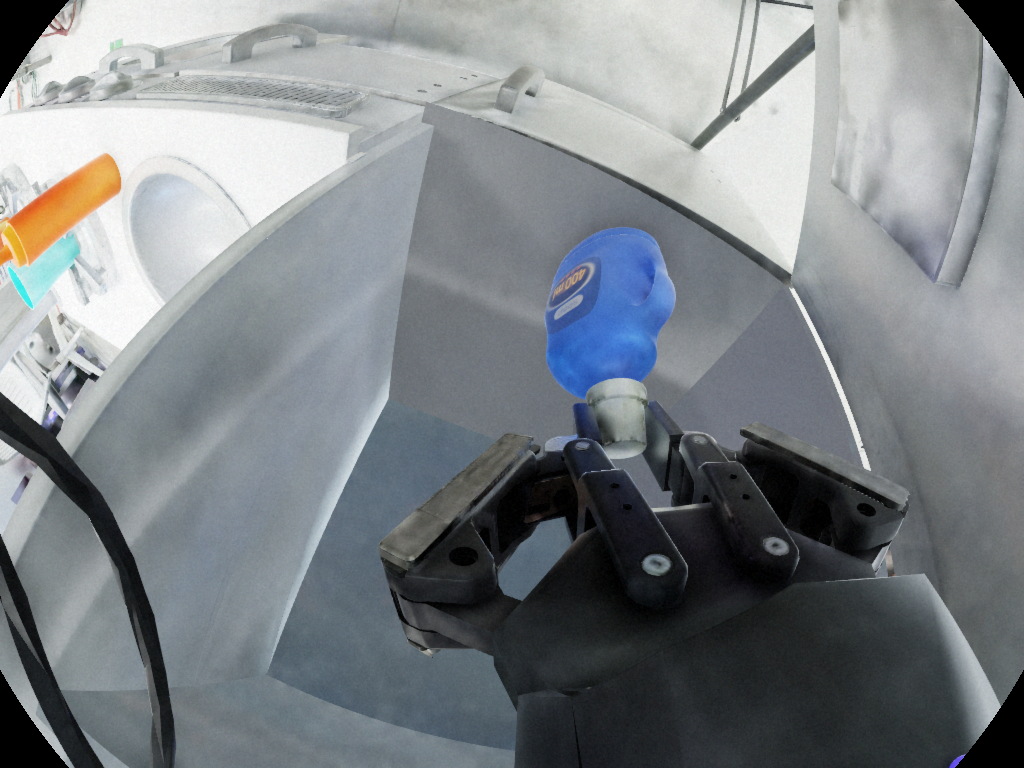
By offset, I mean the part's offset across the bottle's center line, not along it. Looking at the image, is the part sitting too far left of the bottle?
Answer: No
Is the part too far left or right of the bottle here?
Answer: right
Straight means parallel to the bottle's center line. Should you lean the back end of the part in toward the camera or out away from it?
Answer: toward
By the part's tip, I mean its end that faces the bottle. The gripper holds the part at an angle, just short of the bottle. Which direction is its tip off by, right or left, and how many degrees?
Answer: Left, 8 degrees
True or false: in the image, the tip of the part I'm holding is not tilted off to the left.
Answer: False
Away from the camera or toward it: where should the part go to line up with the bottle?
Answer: Away from it
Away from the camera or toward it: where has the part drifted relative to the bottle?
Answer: Toward it
